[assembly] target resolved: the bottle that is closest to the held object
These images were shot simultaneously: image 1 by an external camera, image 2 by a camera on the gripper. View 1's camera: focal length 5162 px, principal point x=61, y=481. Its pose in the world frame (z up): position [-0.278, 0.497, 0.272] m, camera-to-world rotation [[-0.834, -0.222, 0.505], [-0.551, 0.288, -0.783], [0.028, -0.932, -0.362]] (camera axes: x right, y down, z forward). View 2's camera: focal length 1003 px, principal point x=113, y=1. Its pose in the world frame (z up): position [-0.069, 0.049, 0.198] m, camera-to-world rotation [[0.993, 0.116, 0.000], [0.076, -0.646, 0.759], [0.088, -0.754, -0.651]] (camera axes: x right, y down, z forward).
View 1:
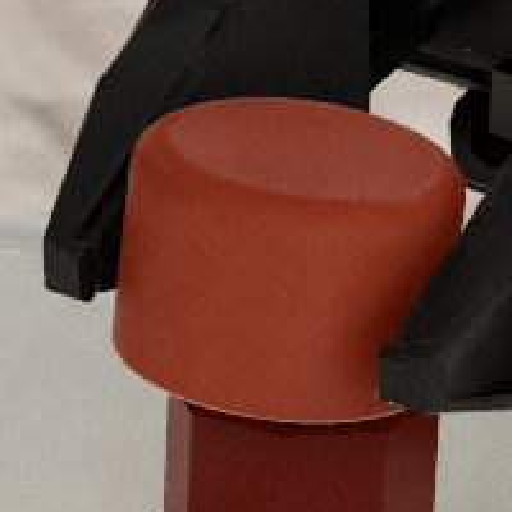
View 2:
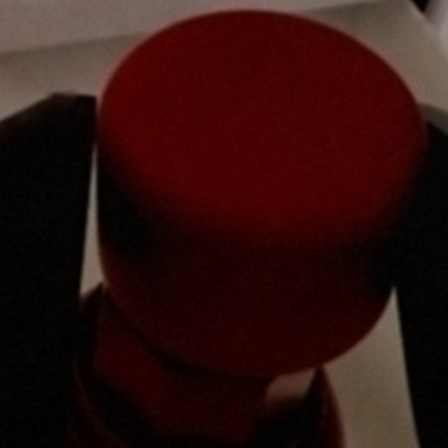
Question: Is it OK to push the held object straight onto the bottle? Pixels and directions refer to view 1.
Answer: No. Swing the held object's tail end 4.2° left and 2.9° away from the camera, pivoting on its lower end. Shift the held object 2.5 mm right. Then push it straight on.
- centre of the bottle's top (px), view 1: x=301, y=390
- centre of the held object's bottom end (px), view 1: x=276, y=355
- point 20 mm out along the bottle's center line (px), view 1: x=311, y=182
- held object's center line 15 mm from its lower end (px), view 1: x=295, y=203
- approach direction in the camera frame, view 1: [-0.03, 0.93, 0.36]
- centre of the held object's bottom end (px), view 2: x=244, y=242
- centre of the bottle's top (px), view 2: x=220, y=272
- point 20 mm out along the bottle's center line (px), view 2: x=254, y=145
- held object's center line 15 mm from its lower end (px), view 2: x=257, y=144
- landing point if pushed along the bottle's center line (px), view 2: x=238, y=262
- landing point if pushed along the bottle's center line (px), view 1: x=274, y=390

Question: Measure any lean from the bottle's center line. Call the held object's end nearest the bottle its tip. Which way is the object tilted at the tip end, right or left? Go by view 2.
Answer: Right

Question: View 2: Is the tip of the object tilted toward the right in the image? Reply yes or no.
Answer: yes
